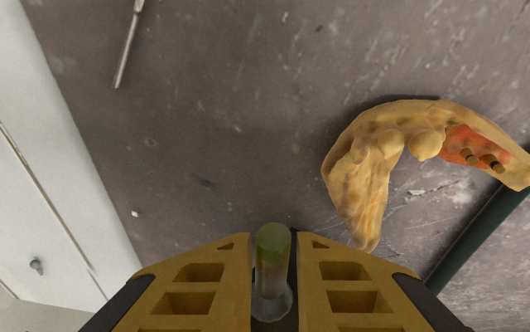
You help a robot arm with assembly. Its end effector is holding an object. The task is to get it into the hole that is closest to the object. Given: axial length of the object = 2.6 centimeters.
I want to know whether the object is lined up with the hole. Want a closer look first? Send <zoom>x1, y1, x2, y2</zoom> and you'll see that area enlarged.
<zoom>200, 180, 350, 330</zoom>
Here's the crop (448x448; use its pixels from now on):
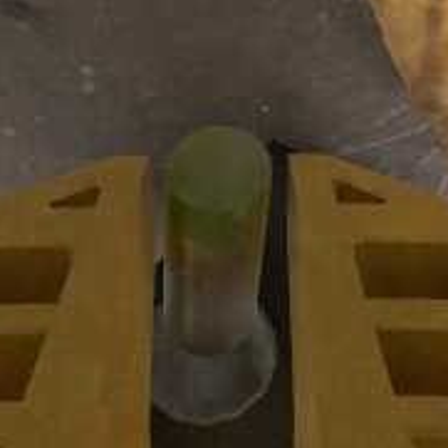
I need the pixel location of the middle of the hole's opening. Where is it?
(206, 349)
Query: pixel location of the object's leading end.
(209, 311)
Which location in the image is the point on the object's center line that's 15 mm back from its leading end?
(213, 235)
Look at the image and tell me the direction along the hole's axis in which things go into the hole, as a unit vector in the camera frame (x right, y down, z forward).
[-0.01, 0.82, 0.58]
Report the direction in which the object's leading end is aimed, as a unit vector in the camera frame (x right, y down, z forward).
[-0.02, 0.82, 0.58]
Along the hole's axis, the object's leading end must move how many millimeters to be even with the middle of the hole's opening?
3 mm
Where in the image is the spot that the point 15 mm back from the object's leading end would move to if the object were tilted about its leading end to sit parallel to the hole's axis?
(212, 235)
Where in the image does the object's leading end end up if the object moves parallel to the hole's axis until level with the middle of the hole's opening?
(208, 324)
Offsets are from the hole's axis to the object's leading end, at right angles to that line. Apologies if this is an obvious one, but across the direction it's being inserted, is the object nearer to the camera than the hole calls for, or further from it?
further
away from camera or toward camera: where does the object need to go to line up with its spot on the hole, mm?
toward camera, 3 mm
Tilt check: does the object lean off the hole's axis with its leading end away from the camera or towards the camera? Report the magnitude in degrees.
0°
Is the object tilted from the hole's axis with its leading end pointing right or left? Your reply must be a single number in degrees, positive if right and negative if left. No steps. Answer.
0
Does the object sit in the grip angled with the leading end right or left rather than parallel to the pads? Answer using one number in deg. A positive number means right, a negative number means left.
-3
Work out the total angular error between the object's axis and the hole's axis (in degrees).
0°
